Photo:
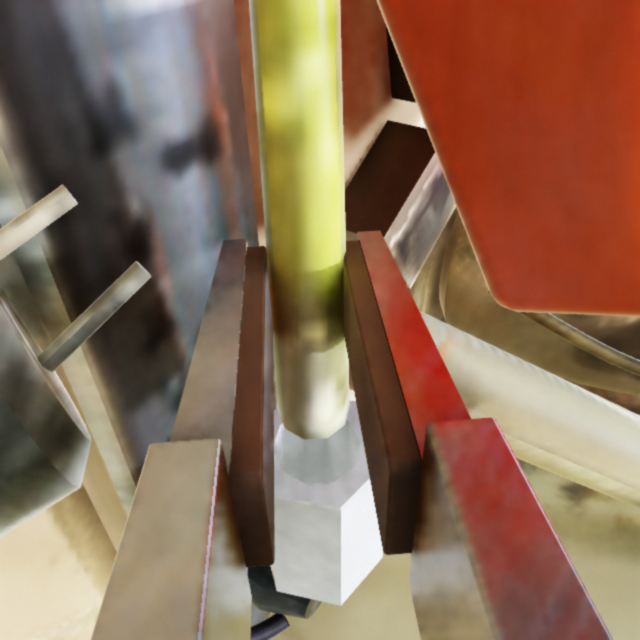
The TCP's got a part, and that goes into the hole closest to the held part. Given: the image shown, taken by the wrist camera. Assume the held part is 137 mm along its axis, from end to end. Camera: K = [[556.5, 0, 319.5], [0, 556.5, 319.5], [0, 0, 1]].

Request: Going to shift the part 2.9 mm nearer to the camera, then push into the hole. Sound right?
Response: No. That move goes the wrong way. Tilt the part's back end 2.6° further from the camera, pivoting on its leading end. Shift the part 2.9 mm further from the camera. Then guide it straight in.

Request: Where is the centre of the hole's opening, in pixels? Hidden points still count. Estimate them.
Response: (316, 444)

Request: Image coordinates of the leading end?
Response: (313, 407)

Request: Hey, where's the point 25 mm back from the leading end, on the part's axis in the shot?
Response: (309, 314)

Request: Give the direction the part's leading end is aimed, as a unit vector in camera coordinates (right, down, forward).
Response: [0.02, 0.74, 0.68]

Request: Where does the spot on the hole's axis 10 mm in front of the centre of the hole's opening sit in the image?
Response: (315, 414)

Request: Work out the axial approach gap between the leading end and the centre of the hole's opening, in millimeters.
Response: 15.7

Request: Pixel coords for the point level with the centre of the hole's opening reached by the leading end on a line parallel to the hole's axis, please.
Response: (315, 455)
